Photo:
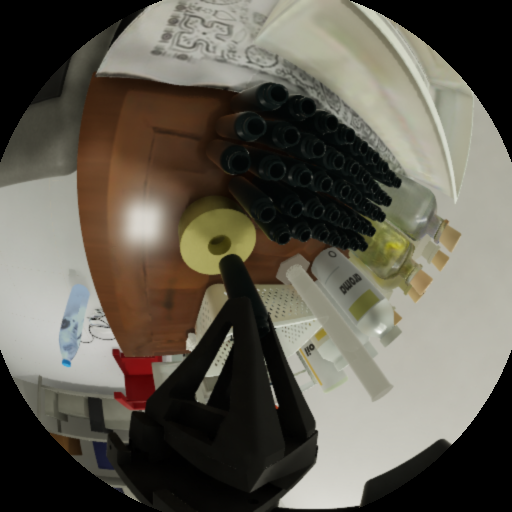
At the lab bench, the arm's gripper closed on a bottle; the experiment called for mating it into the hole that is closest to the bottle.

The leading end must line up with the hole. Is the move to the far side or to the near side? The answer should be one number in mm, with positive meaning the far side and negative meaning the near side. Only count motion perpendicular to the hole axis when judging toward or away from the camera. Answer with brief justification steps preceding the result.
Leading end at (230, 263), hole at (219, 245)
Gap along the axis ≈ 26.7 mm
Pushed straight in, it lands at (221, 244)
Its miss has a component of 0.1 px to the near side
Scale that way ≈ 0.92 px/mm
Offset = 0.1 / 0.92 = 0.1 mm
Answer: +0.1
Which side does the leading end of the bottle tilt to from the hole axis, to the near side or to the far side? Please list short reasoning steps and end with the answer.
Leading end at (230, 263)
50 mm back along its center line: (250, 314)
If it were straight, that would be at (255, 317)
The difference has a component of 4.1 px to the near side
At about 0.83 px/mm, that's 4.1 / 0.83 = 4.9 mm
Its back end leans asin(4.9 / 50) = 6° that way, so its leading end points to the far side
Answer: Far side
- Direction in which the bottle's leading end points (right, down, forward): [-0.33, -0.54, 0.77]
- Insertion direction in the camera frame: [-0.38, -0.60, 0.70]
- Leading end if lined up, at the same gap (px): (228, 265)
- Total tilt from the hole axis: 6°
